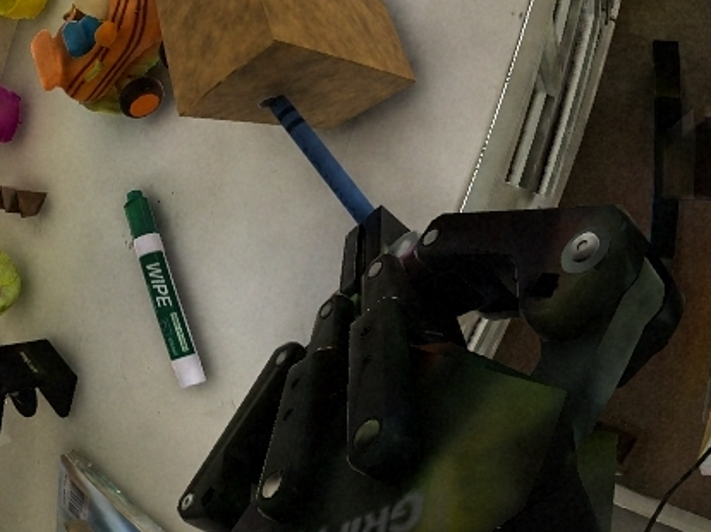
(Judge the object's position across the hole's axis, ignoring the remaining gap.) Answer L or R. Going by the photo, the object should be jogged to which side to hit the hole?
L
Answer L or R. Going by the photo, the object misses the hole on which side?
R
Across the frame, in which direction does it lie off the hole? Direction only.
right
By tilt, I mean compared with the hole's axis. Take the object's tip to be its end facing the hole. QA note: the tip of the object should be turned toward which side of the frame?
Right
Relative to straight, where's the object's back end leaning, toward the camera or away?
It's leaning toward the camera.
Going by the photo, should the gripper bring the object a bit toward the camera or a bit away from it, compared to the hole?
A bit away from the camera, 4 mm.
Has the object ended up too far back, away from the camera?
No
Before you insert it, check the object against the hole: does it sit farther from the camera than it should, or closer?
Closer
